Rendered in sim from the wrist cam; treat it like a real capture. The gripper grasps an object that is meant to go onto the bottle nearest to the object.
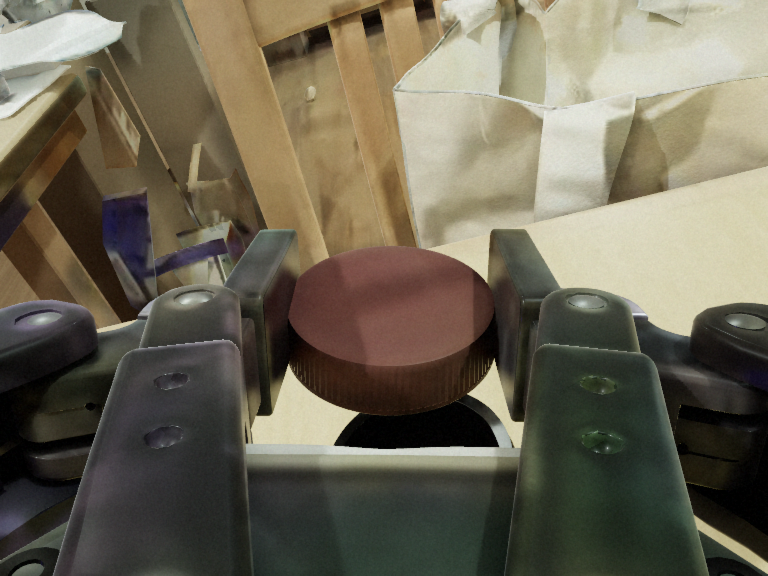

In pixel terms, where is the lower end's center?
(390, 341)
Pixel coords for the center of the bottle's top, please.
(415, 460)
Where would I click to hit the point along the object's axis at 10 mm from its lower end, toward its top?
(390, 300)
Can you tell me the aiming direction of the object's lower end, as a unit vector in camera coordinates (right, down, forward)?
[0.01, 0.83, 0.56]
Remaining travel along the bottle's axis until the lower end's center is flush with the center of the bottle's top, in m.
0.009 m
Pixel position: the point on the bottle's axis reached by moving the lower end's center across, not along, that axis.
(404, 430)
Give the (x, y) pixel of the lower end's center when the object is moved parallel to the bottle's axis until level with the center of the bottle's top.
(400, 371)
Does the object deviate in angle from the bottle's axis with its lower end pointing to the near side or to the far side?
near side
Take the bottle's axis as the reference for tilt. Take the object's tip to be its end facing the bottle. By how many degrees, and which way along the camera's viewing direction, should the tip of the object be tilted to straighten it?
2° away from the camera
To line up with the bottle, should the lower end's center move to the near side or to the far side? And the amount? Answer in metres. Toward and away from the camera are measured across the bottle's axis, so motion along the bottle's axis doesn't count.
near side, 0.023 m
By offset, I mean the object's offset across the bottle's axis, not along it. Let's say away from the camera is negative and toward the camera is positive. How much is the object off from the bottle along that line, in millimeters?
-23 mm
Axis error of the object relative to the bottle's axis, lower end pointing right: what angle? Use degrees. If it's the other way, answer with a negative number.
-14
